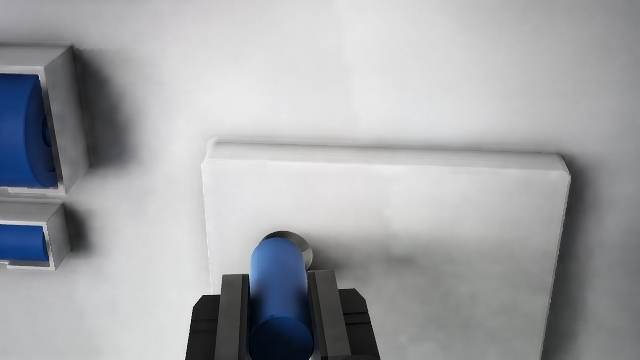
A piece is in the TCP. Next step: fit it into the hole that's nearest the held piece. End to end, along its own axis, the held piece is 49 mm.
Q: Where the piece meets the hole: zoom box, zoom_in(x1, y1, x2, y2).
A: zoom_in(140, 150, 350, 360)
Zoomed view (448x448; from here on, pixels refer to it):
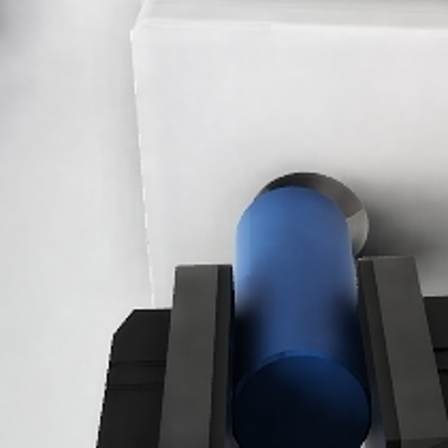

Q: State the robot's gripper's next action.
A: Tilt the piece's rear end 7 deg to the left and 11 deg away from the viewer, pivoting on its leading end. Shift the piece 1.8 mm to the right. Then slide it straight in.

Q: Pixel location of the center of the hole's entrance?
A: [308, 224]

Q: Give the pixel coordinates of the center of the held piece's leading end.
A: [292, 238]

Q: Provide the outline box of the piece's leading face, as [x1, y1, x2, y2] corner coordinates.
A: [235, 185, 349, 290]

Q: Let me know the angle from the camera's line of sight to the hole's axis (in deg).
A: 33

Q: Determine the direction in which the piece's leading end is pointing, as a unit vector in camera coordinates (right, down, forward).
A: [-0.07, -0.30, 0.95]

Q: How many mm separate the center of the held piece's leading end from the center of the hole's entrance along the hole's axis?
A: 3.8 mm

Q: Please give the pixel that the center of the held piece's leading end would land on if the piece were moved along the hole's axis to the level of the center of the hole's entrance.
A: [296, 223]
